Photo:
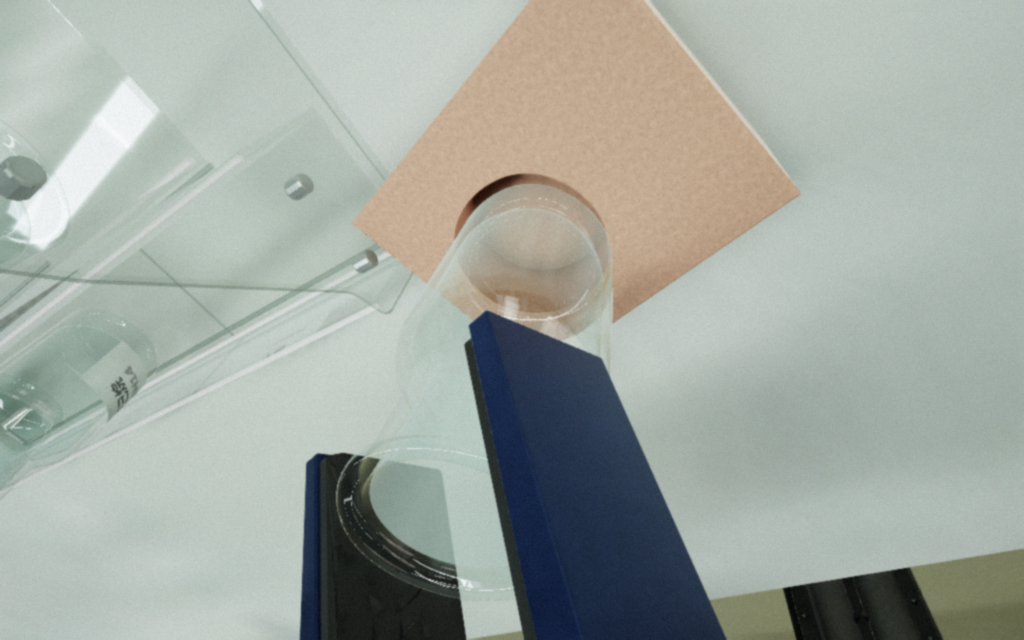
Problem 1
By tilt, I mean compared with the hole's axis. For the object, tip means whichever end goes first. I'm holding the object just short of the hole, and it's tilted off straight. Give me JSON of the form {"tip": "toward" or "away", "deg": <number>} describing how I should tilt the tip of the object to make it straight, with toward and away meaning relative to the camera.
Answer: {"tip": "toward", "deg": 3}
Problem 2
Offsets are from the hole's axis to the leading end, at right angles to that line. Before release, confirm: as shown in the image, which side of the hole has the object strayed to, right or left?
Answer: Right
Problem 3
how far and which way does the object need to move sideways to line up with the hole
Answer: 1.9 mm left
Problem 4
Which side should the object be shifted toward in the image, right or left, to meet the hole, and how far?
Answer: Left, 1.9 mm
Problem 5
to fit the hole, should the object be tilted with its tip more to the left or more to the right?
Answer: left
